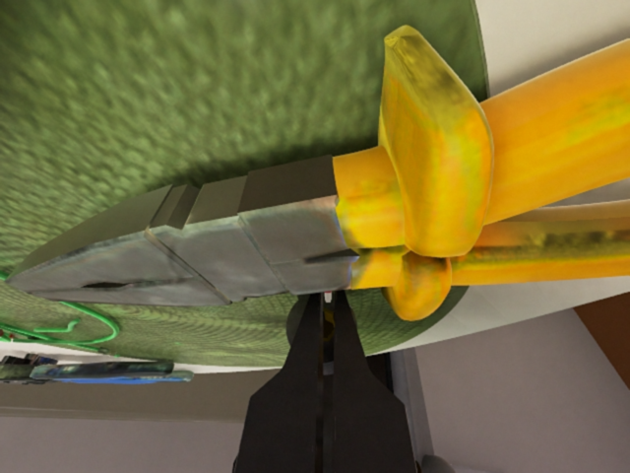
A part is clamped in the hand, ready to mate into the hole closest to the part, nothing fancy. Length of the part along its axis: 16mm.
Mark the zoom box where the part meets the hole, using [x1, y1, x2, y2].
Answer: [260, 240, 380, 360]
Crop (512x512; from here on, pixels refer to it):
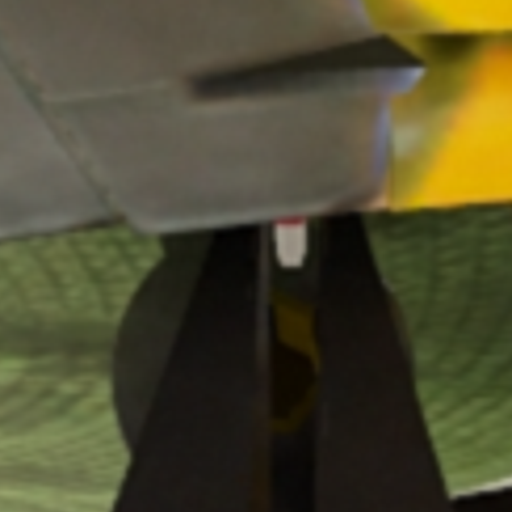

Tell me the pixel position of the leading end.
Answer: [290, 257]

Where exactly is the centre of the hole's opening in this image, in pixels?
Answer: [260, 357]

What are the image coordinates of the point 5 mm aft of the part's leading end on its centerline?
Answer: [289, 228]

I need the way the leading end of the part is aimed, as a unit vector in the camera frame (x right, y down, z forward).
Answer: [0.06, 0.66, 0.75]

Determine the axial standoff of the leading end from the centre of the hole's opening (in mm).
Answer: 2 mm

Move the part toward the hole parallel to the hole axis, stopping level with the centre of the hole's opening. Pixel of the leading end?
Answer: [291, 269]

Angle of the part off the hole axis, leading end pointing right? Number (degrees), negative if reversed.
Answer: -2

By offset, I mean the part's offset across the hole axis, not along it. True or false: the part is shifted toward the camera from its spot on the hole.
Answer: False
